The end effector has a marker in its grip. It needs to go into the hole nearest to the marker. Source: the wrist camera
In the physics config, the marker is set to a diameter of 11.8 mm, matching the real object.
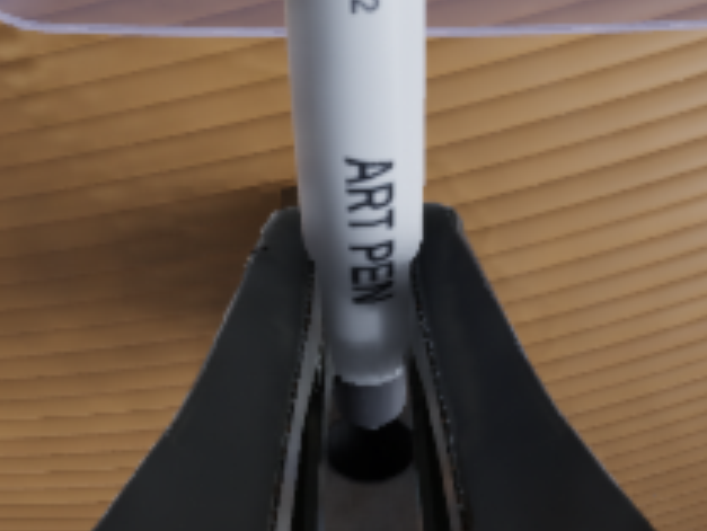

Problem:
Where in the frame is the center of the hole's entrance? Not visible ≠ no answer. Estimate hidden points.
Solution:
(370, 446)
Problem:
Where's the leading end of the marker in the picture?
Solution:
(370, 424)
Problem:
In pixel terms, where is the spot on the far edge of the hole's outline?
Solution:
(370, 412)
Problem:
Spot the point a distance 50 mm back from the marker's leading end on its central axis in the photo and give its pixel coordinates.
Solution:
(365, 212)
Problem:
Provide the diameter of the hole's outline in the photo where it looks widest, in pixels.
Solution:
93 px
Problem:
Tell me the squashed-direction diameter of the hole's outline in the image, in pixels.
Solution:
69 px
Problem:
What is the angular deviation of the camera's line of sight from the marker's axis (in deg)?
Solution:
24°
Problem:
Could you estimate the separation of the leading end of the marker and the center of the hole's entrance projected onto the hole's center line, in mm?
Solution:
0.7 mm
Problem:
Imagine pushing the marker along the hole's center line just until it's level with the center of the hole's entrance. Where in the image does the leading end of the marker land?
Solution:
(370, 427)
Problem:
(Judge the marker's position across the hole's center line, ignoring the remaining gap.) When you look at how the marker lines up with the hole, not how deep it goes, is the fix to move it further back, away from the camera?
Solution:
No
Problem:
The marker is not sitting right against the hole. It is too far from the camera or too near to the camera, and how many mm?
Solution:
Too far from the camera, by 3.5 mm.
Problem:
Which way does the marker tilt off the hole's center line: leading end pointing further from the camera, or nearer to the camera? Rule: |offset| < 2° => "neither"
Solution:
Further
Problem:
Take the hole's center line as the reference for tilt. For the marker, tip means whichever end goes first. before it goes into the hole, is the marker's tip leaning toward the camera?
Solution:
no
